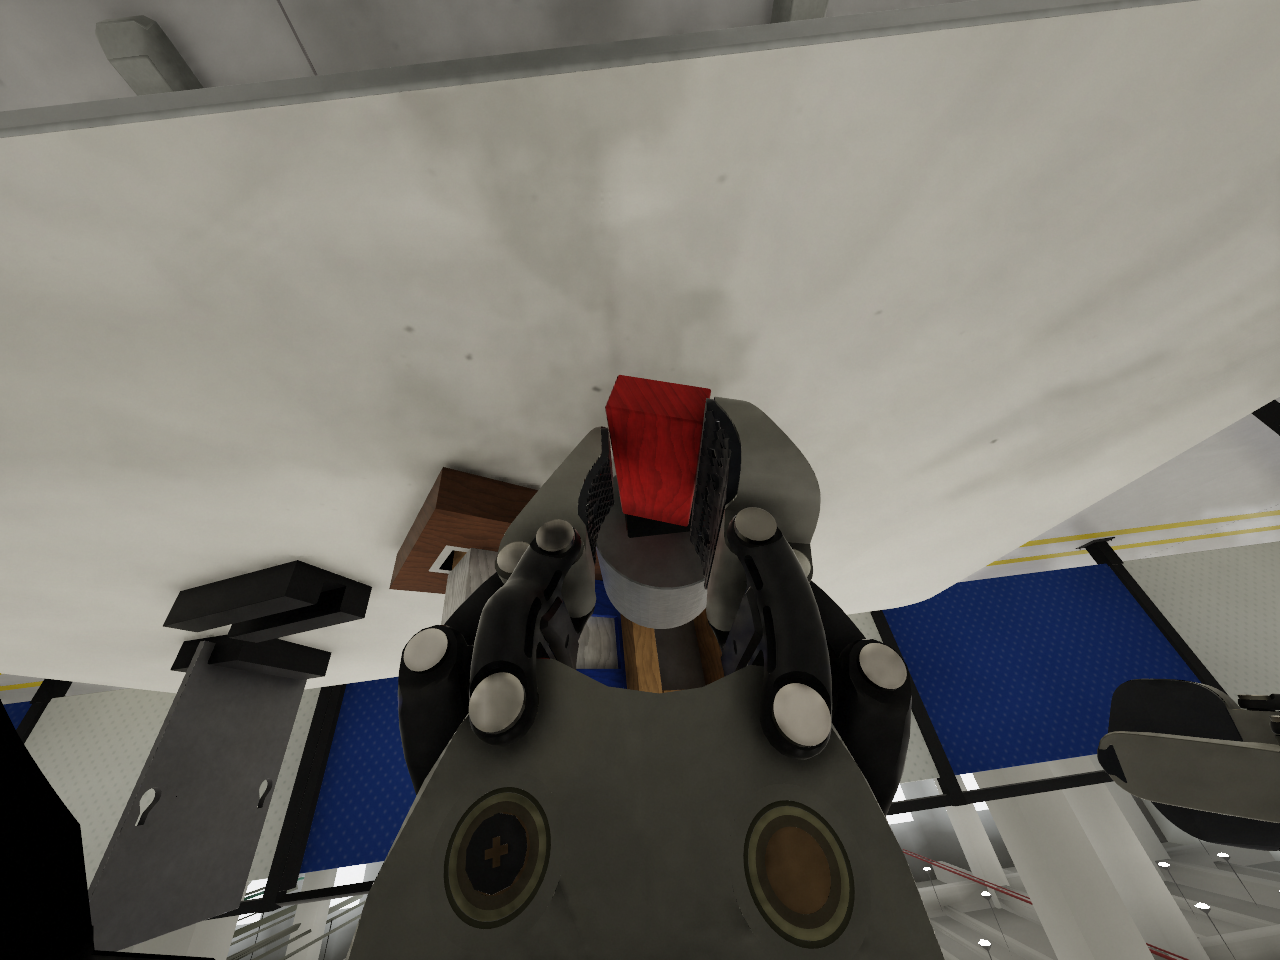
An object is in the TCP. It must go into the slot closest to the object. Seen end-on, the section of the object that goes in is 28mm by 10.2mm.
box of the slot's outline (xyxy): [623, 497, 707, 538]
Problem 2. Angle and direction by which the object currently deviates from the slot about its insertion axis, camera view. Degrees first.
21° clockwise
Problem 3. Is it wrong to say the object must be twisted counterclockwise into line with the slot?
No
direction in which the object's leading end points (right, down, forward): [0.02, 0.56, 0.83]
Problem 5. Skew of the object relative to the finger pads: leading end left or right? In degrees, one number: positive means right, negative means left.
0
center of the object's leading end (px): [655, 515]
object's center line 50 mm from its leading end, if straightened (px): [660, 439]
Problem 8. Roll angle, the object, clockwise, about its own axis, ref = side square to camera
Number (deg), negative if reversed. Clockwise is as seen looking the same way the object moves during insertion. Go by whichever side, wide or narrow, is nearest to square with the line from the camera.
11
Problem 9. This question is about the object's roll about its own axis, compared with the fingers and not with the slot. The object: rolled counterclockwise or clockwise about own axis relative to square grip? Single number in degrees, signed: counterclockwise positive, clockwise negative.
-12
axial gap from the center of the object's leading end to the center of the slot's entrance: 2.0 mm
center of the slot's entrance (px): [664, 517]
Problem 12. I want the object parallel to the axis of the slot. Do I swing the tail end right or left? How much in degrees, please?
right, 1°
